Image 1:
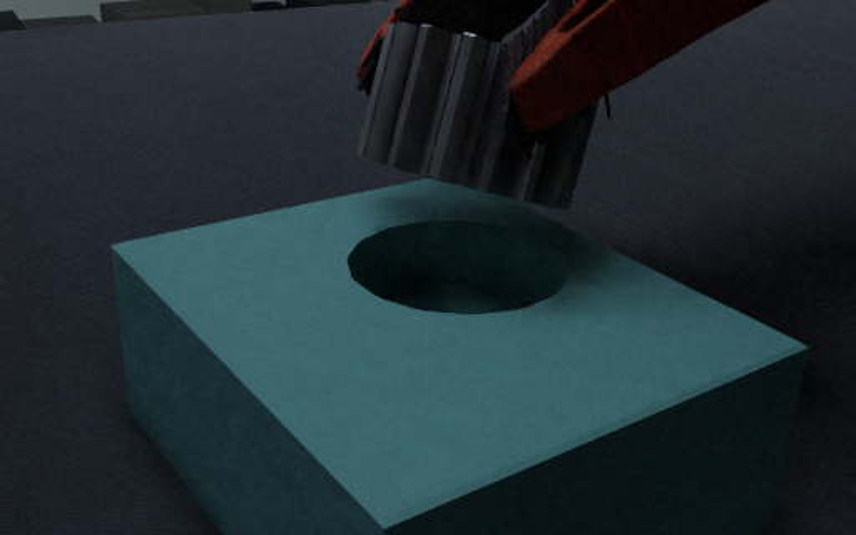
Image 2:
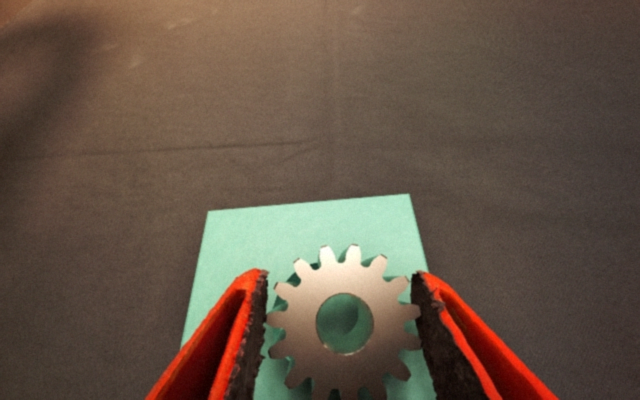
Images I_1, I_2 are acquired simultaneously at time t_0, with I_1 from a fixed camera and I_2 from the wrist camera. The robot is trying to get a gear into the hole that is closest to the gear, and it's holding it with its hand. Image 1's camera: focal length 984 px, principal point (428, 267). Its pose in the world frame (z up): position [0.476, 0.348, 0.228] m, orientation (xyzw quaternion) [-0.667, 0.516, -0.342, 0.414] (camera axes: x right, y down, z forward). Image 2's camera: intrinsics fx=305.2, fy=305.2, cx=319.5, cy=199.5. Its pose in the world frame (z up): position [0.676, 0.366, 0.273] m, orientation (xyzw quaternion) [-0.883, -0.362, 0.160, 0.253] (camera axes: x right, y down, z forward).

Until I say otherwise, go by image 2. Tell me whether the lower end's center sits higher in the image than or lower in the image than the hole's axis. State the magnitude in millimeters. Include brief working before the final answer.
Lower end at (336, 312), hole at (325, 313)
Gap along the axis ≈ 14.2 mm
Pushed straight in, it lands at (338, 322)
Its miss has a component of 9.7 px down in the image
Scale that way ≈ 2.68 px/mm
Offset = 9.7 / 2.68 = 3.6 mm
=> 3.6 mm lower
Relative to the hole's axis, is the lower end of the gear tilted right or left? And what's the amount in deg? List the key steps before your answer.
Lower end at (336, 312)
20 mm back along its center line: (342, 320)
If it were straight, that would be at (333, 295)
The difference has a component of 8.5 px right
At about 3.47 px/mm, that's 8.5 / 3.47 = 2.4 mm
Its upper end leans asin(2.4 / 20) = 7° that way, so its lower end points left
=> 7 degrees left
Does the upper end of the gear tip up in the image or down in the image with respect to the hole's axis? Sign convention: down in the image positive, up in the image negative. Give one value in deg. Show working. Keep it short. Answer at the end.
Lower end at (336, 312)
20 mm back along its center line: (342, 320)
If it were straight, that would be at (333, 295)
The difference has a component of 24.2 px down in the image
At about 3.56 px/mm, that's 24.2 / 3.56 = 6.8 mm
Its upper end leans asin(6.8 / 20) = 20° that way, so its lower end points up in the image
=> 20
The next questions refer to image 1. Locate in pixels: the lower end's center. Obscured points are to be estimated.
(462, 182)
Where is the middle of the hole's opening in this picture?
(458, 262)
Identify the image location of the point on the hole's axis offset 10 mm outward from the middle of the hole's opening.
(460, 214)
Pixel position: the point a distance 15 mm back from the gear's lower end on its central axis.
(481, 106)
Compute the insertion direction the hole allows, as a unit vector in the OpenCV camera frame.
[-0.03, 0.91, 0.42]
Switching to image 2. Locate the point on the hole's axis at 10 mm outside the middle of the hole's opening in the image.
(323, 305)
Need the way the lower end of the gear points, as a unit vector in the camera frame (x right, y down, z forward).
[-0.03, 0.25, 0.97]
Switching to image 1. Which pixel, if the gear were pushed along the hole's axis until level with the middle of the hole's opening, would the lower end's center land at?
(459, 249)
